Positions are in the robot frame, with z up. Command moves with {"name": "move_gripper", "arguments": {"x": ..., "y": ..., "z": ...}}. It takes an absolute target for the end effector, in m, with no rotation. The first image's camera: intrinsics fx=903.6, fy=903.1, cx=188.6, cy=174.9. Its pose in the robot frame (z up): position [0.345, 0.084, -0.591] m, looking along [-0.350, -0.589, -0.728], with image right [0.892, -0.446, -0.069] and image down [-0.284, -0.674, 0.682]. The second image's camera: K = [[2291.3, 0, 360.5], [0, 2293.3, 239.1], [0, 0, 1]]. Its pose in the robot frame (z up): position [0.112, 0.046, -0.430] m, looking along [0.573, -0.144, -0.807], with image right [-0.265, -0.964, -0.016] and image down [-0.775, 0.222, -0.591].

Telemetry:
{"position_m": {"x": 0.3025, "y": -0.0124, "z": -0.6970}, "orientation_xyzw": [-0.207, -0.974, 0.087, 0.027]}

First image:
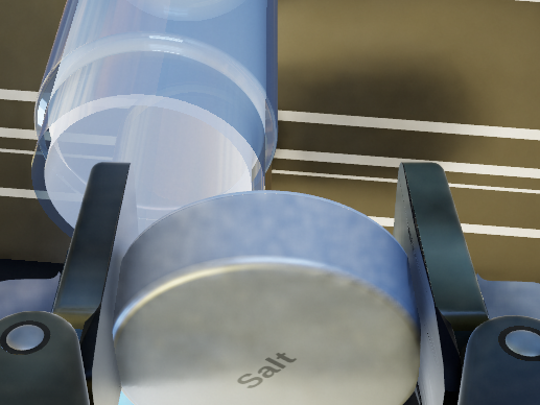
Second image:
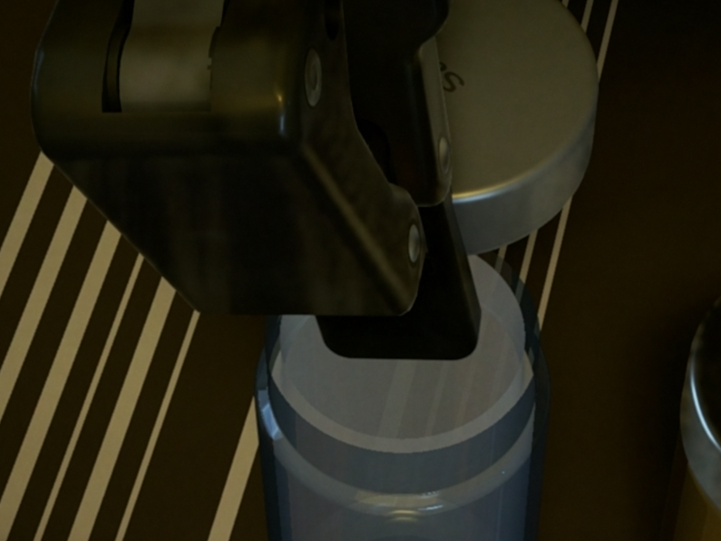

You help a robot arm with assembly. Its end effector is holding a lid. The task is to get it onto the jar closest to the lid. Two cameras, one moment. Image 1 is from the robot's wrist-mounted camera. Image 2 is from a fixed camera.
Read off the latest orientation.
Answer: [-0.207, -0.974, 0.087, 0.027]

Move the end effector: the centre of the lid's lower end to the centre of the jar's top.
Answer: {"name": "move_gripper", "arguments": {"x": 0.2852, "y": -0.0030, "z": -0.7298}}
